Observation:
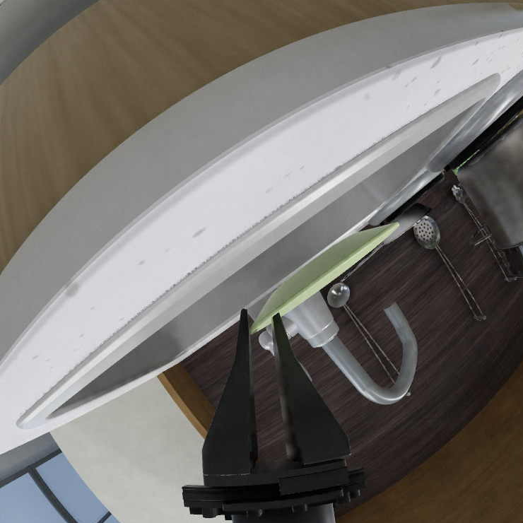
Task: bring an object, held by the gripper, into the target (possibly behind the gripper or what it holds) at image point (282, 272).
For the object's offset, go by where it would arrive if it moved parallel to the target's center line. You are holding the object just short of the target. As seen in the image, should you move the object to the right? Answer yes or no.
No
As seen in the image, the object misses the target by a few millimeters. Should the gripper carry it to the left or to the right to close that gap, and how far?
To the left, 16 mm
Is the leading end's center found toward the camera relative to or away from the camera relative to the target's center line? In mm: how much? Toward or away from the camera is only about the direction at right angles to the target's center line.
Can't tell exactly from this view: somewhere between 6 mm toward and 15 mm away. A closer look or another angle would help.
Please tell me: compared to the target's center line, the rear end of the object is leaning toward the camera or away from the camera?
Toward
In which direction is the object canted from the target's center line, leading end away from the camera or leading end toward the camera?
Away
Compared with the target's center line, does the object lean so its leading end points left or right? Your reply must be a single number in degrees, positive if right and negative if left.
1
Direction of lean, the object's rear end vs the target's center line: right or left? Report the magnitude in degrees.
Left, 1 degree
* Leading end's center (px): (315, 266)
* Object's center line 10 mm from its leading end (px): (325, 281)
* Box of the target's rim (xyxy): [36, 91, 493, 425]
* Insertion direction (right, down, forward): [-0.59, -0.80, 0.13]
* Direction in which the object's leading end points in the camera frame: [-0.57, -0.80, 0.20]
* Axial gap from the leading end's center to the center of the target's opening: 7 mm
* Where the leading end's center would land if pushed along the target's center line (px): (307, 256)
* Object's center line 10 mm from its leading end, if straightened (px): (325, 281)
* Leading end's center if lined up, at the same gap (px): (290, 284)
